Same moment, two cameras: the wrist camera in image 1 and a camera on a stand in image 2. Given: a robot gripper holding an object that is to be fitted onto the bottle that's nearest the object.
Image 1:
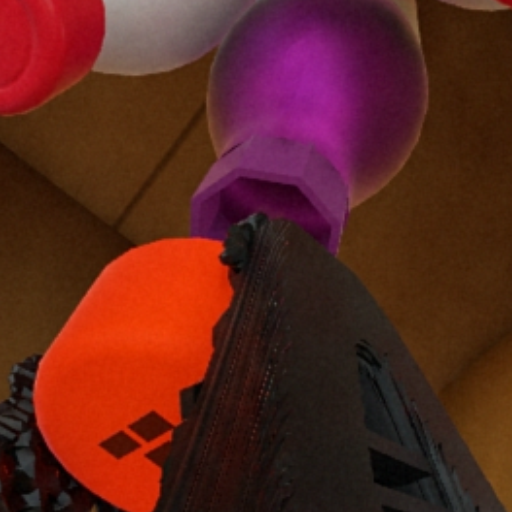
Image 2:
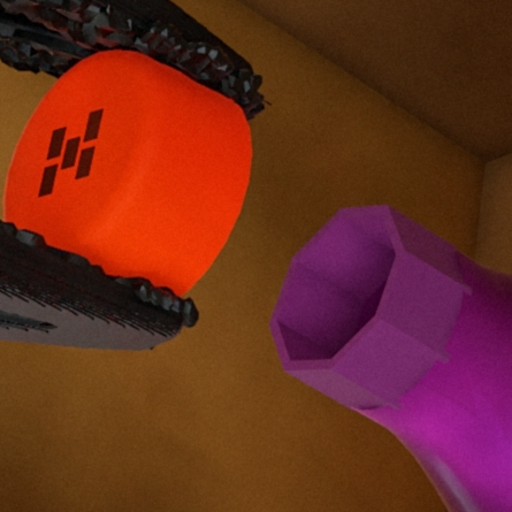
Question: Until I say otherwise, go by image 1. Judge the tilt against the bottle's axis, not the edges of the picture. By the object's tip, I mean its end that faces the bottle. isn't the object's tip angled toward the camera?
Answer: no
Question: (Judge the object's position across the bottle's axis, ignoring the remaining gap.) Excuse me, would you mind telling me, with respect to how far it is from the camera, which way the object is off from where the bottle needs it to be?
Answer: Too near the camera
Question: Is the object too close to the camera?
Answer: Yes.
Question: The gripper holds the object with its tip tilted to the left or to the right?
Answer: The tip is tilted to the left.
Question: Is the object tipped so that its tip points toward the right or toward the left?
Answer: Its tip points toward the left.
